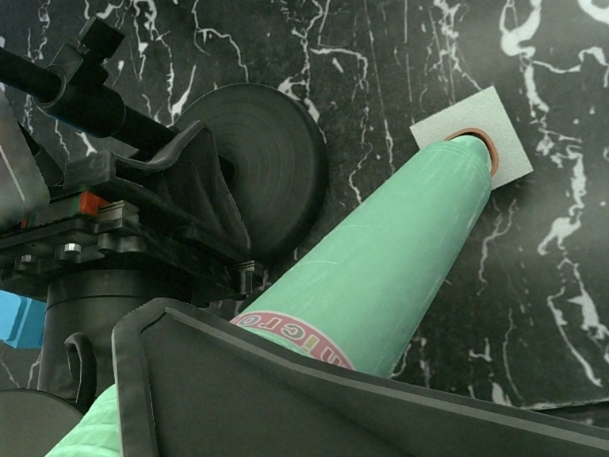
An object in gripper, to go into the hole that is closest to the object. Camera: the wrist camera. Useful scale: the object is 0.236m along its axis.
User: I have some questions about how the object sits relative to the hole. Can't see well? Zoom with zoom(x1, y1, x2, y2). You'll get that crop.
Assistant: zoom(390, 70, 560, 240)
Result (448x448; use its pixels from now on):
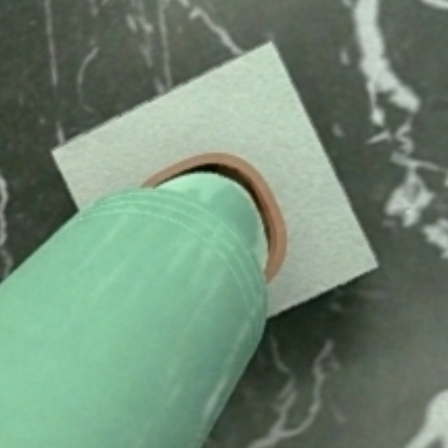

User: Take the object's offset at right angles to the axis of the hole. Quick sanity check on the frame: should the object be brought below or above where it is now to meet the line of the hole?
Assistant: Below

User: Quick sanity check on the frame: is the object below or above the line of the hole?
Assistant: Above

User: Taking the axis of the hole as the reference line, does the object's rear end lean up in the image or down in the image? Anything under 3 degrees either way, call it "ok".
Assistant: down

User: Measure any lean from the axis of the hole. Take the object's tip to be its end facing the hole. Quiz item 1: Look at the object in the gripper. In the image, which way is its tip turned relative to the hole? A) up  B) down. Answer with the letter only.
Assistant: A

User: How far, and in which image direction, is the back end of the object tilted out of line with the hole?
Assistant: 14.4° to the left

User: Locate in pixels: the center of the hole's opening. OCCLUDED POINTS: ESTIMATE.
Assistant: [204, 233]

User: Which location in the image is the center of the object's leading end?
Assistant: [209, 224]

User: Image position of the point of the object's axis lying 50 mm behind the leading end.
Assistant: [127, 328]

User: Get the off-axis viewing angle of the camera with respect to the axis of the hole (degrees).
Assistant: 3.1 degrees

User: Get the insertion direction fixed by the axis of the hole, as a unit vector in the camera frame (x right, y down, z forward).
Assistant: [0.21, -0.14, 0.97]

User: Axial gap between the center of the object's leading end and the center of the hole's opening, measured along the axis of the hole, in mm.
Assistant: Unclear from nearly end-on: probably 0 to 20 mm. A look from the side would settle it.

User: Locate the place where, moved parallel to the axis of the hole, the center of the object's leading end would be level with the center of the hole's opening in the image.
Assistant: [205, 222]

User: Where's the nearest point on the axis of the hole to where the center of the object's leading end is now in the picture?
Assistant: [208, 236]

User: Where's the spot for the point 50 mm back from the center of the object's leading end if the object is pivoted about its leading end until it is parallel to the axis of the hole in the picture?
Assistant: [228, 234]

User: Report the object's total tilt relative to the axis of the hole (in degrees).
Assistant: 21.0 degrees
